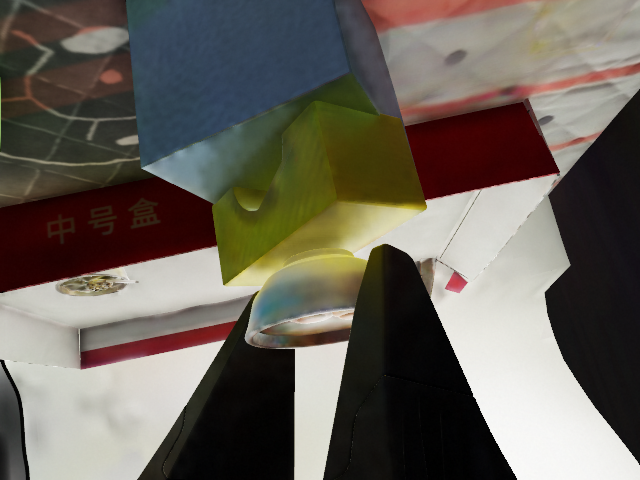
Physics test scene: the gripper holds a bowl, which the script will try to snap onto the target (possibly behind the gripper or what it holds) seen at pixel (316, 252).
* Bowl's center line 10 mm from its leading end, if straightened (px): (325,297)
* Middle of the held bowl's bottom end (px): (318,260)
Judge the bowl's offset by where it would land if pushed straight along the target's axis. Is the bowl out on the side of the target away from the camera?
No
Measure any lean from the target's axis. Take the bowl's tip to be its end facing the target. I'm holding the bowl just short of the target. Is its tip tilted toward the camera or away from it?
Away from the camera.
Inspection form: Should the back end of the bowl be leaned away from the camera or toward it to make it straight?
The back end should be leaned 2° away from the camera.
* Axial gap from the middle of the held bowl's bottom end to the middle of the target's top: 3.1 mm
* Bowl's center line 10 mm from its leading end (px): (323,297)
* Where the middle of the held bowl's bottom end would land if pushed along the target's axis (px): (315,250)
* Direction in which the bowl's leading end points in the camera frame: [-0.15, -0.92, 0.37]
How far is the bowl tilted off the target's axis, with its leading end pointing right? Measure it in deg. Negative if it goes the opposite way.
3
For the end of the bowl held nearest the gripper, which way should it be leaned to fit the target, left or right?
right
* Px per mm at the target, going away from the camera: 1.1
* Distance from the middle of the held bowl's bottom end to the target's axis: 2.2 mm
